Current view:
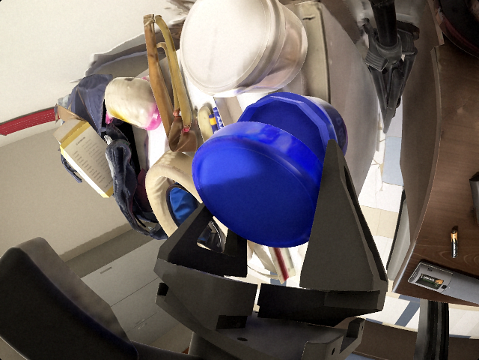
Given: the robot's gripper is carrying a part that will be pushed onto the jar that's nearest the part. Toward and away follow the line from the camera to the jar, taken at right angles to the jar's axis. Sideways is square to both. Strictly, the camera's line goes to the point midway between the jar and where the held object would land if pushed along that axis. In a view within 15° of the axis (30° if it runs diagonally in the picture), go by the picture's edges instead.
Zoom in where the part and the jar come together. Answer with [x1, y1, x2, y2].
[140, 20, 380, 260]
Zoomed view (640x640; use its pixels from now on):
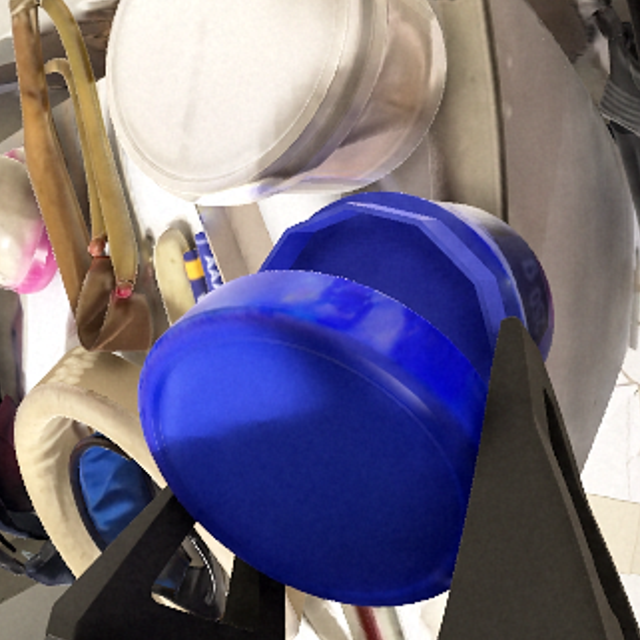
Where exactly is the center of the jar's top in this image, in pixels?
x=356, y=353
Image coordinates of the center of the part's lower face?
x=325, y=441
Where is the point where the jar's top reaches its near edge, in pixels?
x=479, y=283
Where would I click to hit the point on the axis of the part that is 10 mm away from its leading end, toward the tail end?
x=304, y=473
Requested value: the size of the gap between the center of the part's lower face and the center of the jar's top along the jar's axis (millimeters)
21.6 mm
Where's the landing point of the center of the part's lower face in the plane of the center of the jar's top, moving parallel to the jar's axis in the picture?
x=374, y=410
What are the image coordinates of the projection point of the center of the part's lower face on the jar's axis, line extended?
x=303, y=376
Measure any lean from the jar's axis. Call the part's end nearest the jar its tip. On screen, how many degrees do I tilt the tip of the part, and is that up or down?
20°, down
